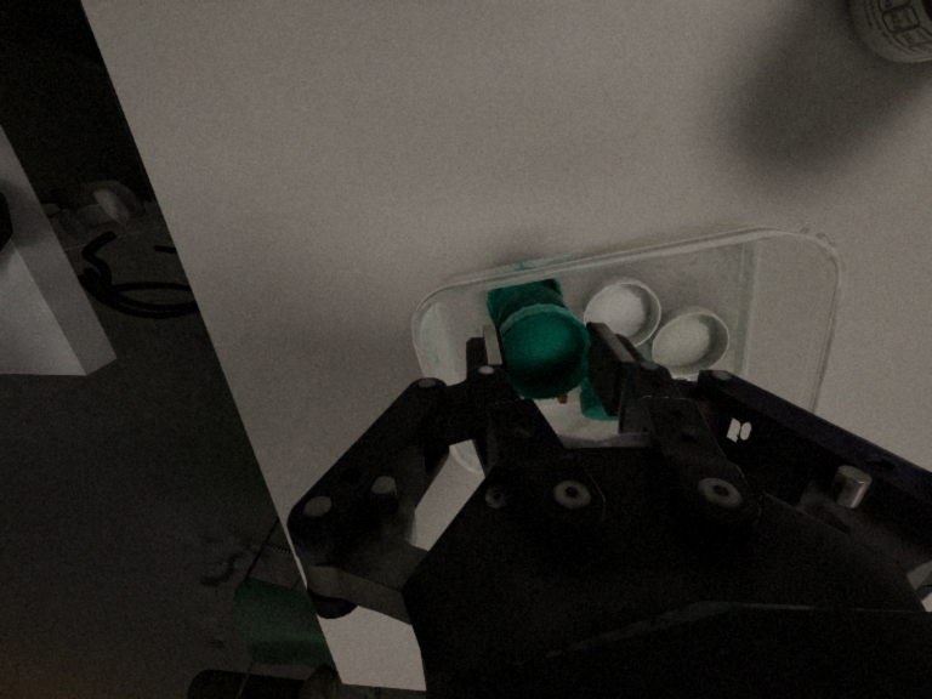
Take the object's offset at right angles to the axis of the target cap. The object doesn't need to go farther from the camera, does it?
Yes, it does.
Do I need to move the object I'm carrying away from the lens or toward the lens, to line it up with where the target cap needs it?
I need to move it away from the lens.
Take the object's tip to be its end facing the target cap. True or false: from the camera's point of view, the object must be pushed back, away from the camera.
True
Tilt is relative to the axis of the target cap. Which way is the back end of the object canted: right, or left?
It's canted right.
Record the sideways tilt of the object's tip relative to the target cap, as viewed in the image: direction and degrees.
Left, 5°
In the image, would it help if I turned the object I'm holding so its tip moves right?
Yes
